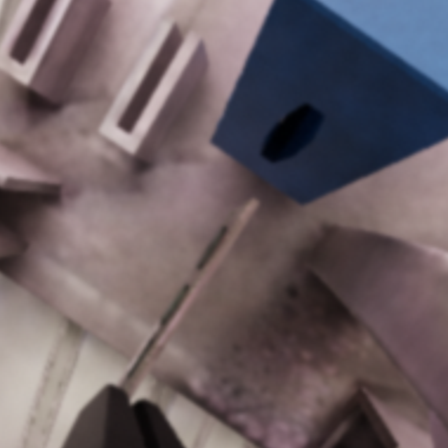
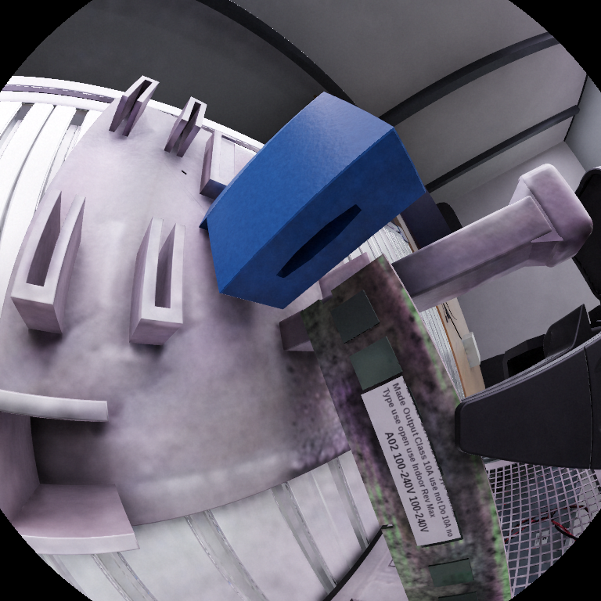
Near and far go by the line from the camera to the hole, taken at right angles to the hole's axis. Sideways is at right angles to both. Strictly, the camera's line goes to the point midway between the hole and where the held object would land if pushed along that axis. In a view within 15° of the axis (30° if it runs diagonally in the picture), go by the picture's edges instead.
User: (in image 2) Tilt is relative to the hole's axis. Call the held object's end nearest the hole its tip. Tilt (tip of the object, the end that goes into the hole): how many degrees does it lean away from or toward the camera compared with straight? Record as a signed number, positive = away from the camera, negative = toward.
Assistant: -2°

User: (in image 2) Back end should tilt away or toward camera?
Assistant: toward

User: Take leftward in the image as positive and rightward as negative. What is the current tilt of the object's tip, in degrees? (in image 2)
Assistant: -3°

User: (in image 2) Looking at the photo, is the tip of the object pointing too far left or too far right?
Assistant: It's pointing too far right.

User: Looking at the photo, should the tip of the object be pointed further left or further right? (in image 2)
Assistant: It should be pointed further left.
